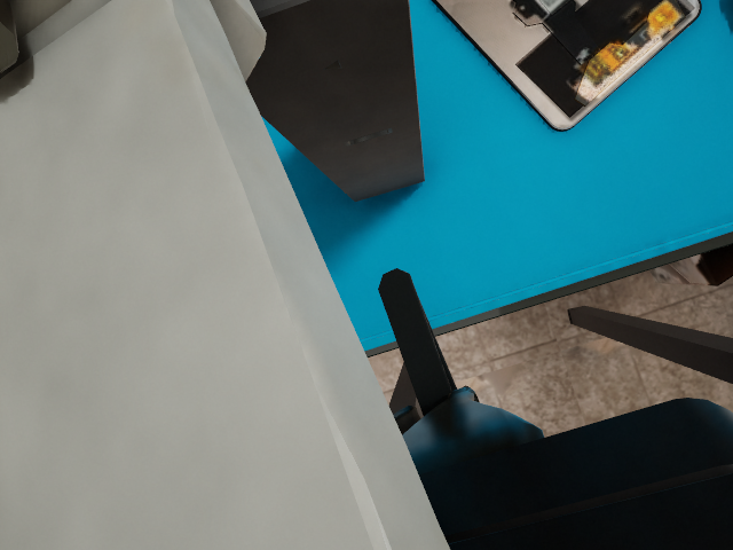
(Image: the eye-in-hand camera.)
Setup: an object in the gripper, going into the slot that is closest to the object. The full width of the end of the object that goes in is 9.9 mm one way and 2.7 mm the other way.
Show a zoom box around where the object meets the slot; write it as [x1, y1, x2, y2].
[140, 70, 560, 490]
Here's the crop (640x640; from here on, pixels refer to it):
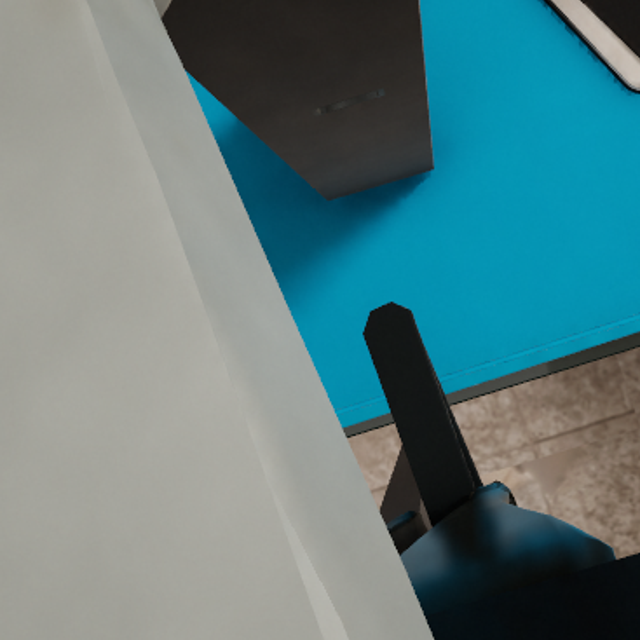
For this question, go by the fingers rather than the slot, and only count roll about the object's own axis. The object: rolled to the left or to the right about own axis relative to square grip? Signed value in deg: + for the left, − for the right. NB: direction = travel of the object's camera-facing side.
6
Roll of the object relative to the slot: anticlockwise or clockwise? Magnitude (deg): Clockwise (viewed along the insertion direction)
Anticlockwise, 16 degrees
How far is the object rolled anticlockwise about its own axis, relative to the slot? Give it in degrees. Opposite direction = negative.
16
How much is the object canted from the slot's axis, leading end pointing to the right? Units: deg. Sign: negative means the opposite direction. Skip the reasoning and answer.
-6
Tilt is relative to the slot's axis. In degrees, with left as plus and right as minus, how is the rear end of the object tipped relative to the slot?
-6°
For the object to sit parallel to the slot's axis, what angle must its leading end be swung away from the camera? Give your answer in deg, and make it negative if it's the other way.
-6
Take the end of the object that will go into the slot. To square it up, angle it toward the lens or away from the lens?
Toward the lens
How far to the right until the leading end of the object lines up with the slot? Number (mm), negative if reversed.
3
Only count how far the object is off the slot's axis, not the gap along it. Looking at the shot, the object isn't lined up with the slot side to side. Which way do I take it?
Right
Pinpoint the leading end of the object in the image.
(382, 304)
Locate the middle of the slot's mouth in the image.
(347, 102)
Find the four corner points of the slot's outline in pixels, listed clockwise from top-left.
(315, 109), (377, 90), (379, 96), (319, 114)
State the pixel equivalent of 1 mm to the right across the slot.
5.9
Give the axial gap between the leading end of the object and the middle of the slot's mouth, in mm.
35 mm
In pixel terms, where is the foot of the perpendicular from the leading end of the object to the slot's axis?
(401, 299)
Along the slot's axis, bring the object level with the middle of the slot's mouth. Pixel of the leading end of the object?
(328, 108)
